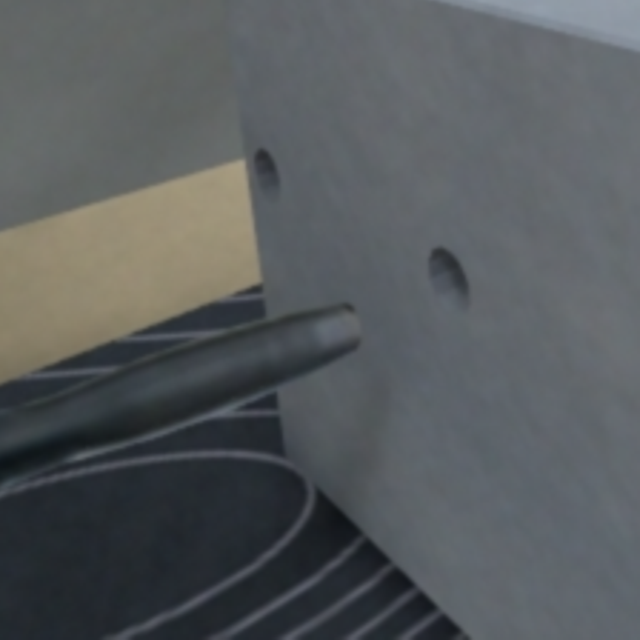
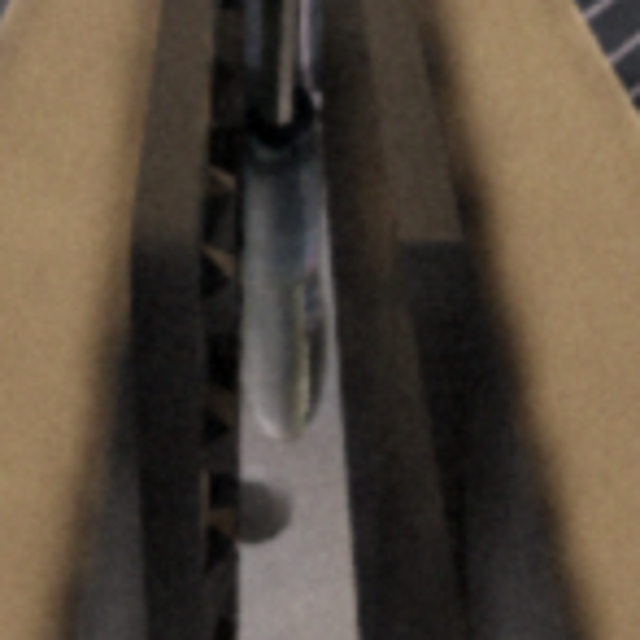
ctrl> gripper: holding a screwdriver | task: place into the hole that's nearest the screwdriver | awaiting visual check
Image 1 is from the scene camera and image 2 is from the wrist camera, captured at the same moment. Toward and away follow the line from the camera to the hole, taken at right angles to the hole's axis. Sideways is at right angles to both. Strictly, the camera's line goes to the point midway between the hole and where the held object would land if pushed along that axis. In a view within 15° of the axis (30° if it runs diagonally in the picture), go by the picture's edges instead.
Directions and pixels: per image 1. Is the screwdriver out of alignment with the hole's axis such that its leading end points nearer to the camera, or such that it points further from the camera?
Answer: Further
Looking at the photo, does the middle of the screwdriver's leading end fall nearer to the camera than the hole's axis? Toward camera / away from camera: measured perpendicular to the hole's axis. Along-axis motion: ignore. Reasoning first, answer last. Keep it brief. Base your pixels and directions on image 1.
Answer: Image 1: leading end at (348, 326), hole at (449, 282)
Image 2: leading end at (285, 413), hole at (251, 503)
Let g be the gap along the axis, d the offset away from image 1's camera, and s the offset downward in image 1
s ≈ -0.3 mm
In image 1 it looks 10.6 mm out along the axis: 0.89 g + 0.45 d = 10.6
In image 2 it looks 3.3 mm across the axis (right is positive): 0.7 d - 0.71 s = 3.3
Solving: g = 9.7 mm, d = 4.4 mm
Answer: No
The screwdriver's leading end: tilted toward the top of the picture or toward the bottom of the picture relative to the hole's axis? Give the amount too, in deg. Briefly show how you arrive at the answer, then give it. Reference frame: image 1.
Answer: Leading end at (348, 326)
20 mm back along its center line: (137, 400)
If it were straight, that would be at (135, 427)
The difference has a component of 23.8 px toward the top of the picture
At about 11.64 px/mm, that's 23.8 / 11.64 = 2.0 mm
Its back end leans asin(2.0 / 20) = 6° that way, so its leading end points toward the bottom of the picture
Answer: 6° down
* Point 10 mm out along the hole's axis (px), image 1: (362, 323)
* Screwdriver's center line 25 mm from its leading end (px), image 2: (285, 273)
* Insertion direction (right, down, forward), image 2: [0.01, 0.72, 0.69]
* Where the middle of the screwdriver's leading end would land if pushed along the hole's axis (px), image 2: (286, 471)
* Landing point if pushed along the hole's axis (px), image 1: (430, 287)
